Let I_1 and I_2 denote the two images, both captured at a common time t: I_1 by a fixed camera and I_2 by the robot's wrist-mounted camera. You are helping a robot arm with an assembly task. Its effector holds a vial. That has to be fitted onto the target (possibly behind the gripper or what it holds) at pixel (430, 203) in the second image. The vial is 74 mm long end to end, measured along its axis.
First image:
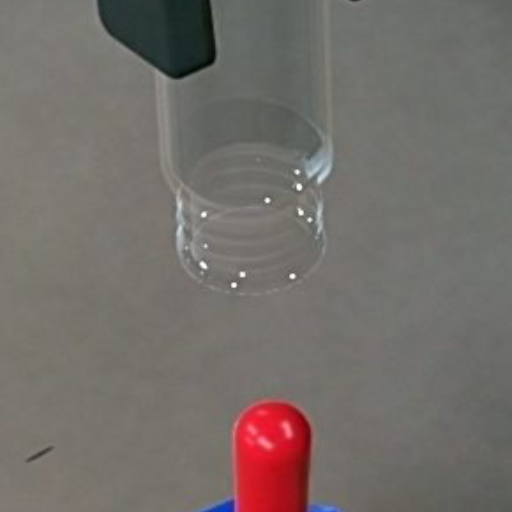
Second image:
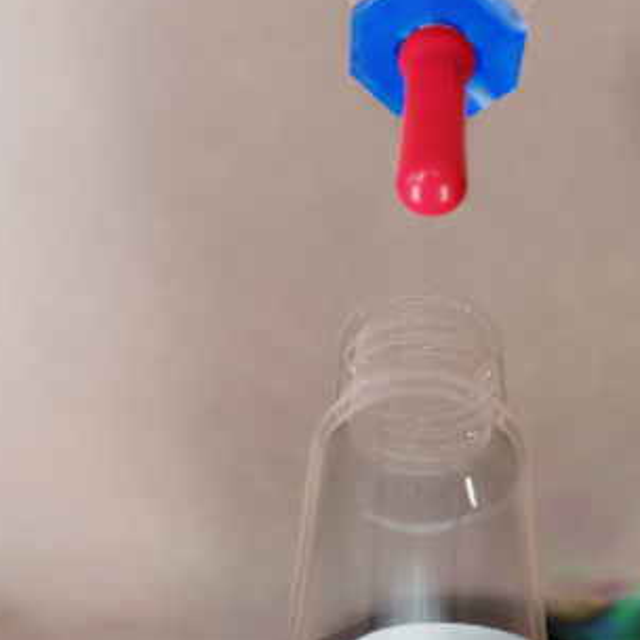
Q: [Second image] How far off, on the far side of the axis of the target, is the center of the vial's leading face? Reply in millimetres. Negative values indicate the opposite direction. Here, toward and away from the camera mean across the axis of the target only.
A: -6
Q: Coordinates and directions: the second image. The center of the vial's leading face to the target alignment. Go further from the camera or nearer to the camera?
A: Further
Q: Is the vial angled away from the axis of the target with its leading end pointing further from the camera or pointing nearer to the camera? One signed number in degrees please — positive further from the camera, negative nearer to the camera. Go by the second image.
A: 7
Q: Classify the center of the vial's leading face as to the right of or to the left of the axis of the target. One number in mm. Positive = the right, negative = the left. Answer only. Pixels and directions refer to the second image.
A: 0
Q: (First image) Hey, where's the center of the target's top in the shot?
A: (272, 416)
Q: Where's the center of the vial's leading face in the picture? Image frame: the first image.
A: (251, 248)
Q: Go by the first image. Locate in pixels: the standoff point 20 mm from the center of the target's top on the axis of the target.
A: (273, 334)
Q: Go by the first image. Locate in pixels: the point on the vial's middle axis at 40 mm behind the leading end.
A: (241, 46)
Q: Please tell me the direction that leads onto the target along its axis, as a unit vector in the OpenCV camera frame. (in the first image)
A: [0.03, 0.66, 0.75]
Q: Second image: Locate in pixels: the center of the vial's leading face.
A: (421, 345)
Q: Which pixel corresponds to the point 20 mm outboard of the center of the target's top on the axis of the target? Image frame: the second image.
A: (426, 294)
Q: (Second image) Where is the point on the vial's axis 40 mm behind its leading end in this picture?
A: (416, 633)
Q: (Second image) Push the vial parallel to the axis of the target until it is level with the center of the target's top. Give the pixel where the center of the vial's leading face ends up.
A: (429, 177)
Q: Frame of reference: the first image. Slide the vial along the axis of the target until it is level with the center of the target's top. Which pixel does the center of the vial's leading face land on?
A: (250, 392)
